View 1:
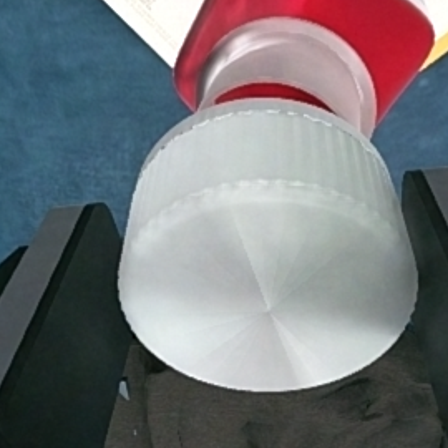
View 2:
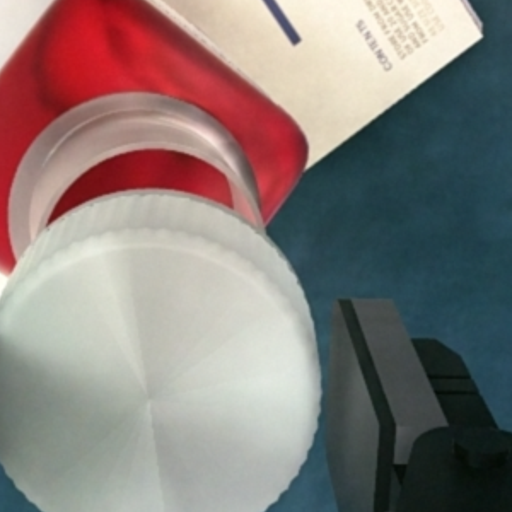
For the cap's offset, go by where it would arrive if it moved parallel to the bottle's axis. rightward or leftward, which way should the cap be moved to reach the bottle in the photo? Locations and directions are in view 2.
rightward
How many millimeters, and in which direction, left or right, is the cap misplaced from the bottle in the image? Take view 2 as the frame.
3.7 mm, left
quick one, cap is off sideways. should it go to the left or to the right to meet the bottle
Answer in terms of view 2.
to the right
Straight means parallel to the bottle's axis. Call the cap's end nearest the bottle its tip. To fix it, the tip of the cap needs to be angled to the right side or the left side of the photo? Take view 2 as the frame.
It needs to be angled to the left side.
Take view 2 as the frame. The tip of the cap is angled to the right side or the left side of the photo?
It is angled to the right side.
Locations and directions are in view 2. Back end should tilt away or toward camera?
away
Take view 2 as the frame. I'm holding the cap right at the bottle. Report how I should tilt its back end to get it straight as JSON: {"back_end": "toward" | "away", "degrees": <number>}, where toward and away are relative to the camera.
{"back_end": "away", "degrees": 5}
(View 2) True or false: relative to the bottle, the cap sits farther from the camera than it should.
True
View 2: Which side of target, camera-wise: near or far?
Far.
